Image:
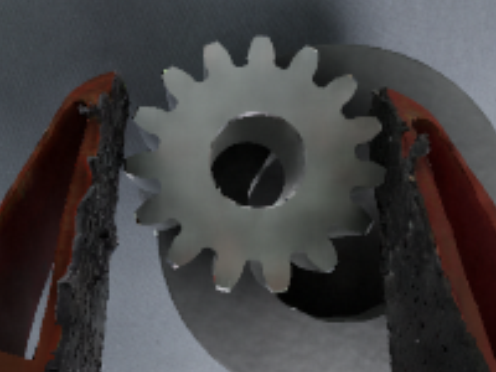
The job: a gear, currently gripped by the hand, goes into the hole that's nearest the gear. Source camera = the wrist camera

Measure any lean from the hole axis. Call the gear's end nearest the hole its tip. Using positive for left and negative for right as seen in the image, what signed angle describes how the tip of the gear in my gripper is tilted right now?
3°

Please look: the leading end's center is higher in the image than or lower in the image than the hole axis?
Higher

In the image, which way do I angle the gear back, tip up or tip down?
Tip down

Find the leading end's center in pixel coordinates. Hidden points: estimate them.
[246, 179]

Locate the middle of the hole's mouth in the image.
[349, 219]

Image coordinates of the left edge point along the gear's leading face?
[140, 180]

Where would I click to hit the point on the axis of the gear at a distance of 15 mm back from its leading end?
[252, 168]

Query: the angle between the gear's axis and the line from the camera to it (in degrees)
8

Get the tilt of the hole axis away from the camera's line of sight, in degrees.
12

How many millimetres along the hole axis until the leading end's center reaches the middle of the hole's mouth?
Can't tell exactly from nearly end-on: about 0 to 13 mm. A look from the side would settle it.

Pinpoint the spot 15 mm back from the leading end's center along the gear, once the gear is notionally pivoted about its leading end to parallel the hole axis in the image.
[248, 164]

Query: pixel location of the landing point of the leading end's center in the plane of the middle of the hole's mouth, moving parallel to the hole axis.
[246, 182]
